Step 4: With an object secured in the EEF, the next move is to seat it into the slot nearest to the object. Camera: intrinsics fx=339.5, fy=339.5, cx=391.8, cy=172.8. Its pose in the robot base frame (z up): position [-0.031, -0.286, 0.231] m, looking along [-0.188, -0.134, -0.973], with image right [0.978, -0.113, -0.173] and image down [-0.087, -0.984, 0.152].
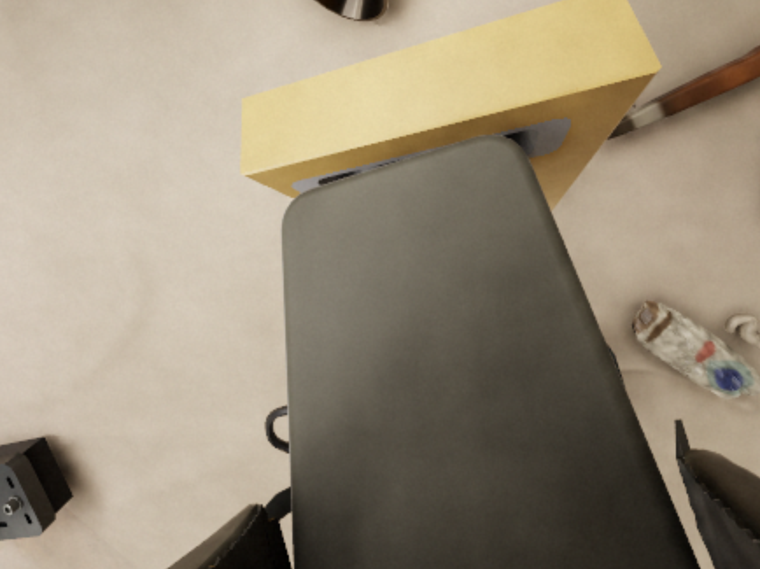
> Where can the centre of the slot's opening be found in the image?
[425, 167]

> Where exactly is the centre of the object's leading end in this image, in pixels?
[394, 171]

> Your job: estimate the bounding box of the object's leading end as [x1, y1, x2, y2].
[294, 129, 499, 204]

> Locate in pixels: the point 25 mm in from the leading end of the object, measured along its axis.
[418, 284]

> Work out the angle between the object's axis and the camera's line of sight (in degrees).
63.5

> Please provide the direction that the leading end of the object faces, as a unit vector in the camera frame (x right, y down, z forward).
[-0.18, -0.88, 0.44]

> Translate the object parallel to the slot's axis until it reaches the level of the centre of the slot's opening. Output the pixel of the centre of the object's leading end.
[391, 146]

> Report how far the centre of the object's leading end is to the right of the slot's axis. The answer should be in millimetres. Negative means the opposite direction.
-7.6

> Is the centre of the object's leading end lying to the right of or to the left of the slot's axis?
Left

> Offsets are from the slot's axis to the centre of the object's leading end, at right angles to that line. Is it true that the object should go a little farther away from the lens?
Yes

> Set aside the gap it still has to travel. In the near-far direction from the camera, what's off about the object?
It's too near the camera.

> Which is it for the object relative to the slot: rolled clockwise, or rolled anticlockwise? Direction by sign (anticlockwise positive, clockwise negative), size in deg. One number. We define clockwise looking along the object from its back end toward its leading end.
1.1

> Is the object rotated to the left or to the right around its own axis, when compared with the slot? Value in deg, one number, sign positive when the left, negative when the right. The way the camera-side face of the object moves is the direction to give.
1.1

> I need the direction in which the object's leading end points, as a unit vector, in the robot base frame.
[-0.18, 0.83, -0.53]

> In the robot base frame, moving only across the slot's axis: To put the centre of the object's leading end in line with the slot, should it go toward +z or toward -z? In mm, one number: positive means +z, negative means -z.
-15.9

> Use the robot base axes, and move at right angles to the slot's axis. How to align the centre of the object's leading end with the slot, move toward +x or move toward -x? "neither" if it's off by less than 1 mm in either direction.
+x

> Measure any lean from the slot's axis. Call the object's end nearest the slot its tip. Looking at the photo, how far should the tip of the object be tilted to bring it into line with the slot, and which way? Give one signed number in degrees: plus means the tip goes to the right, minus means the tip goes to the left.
3.3°

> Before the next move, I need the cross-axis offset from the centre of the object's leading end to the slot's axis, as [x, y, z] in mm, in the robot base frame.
[6.0, -7.6, -15.9]

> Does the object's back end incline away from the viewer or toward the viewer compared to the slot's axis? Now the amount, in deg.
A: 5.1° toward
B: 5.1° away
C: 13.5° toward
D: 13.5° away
A

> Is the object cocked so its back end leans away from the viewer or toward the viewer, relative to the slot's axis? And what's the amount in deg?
5.1° toward
